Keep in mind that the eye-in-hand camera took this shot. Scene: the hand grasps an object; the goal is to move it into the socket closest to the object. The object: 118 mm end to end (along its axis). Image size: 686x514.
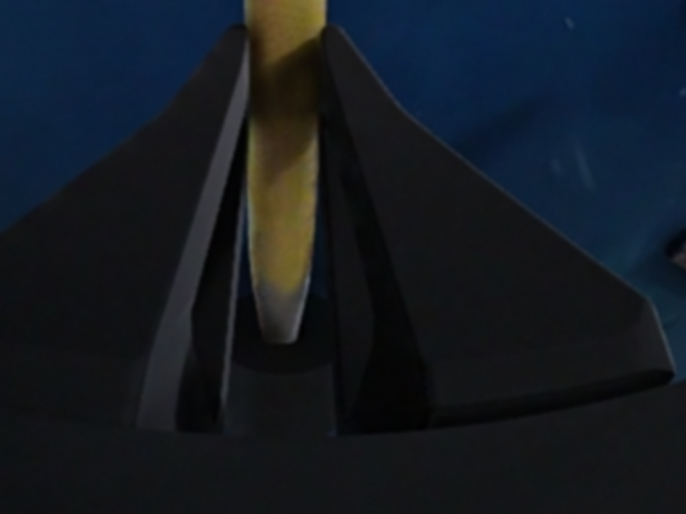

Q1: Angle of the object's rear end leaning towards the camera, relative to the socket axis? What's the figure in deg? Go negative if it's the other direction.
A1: 12.1
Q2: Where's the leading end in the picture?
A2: [279, 337]
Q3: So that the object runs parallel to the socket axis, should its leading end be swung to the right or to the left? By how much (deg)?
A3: 0.1° right
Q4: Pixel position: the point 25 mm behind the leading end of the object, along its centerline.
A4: [280, 277]
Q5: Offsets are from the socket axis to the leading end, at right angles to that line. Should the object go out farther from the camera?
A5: Yes
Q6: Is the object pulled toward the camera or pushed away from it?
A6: pulled
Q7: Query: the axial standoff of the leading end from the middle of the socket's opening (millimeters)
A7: 1.6
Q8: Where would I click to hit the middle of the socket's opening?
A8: [281, 329]
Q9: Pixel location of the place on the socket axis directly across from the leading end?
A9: [282, 325]
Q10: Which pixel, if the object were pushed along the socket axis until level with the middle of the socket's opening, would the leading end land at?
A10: [279, 341]
